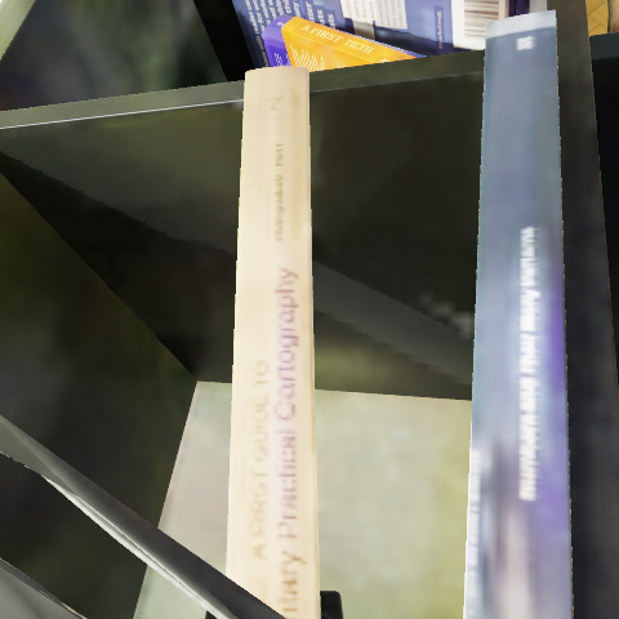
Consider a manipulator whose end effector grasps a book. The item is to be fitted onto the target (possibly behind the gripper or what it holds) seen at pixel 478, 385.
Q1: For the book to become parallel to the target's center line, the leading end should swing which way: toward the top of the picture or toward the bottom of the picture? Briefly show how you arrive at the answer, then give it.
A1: Leading end at (314, 401)
20 mm back along its center line: (271, 401)
If it were straight, that would be at (273, 397)
The difference has a component of 3.1 px toward the bottom of the picture
At about 2.16 px/mm, that's 3.1 / 2.16 = 1.4 mm
Its rear end leans asin(1.4 / 20) = 4° that way, so its leading end points toward the top of the picture
=> Down
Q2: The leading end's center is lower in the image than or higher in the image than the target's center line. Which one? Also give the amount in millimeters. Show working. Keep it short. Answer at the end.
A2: Leading end at (314, 401), target at (478, 385)
Gap along the axis ≈ 70.6 mm
Pushed straight on, it lands at (476, 414)
Its miss has a component of 28.7 px toward the bottom of the picture
Scale that way ≈ 2.37 px/mm
Offset = 28.7 / 2.37 = 12.1 mm
=> 12.1 mm lower
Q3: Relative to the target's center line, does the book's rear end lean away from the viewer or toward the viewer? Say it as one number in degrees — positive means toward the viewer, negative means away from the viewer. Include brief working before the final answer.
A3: Leading end at (314, 401)
20 mm back along its center line: (271, 401)
If it were straight, that would be at (273, 397)
The difference has a component of 4.0 px toward the viewer
At about 0.72 px/mm, that's 4.0 / 0.72 = 5.6 mm
Its rear end leans asin(5.6 / 20) = 16° that way, so its leading end points away from the viewer
=> 16
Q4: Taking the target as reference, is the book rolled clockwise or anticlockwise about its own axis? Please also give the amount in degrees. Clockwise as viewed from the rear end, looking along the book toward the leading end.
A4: 1 degree clockwise
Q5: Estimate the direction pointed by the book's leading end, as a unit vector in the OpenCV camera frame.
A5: [1.00, -0.01, -0.08]
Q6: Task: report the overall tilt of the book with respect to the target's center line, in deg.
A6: 17
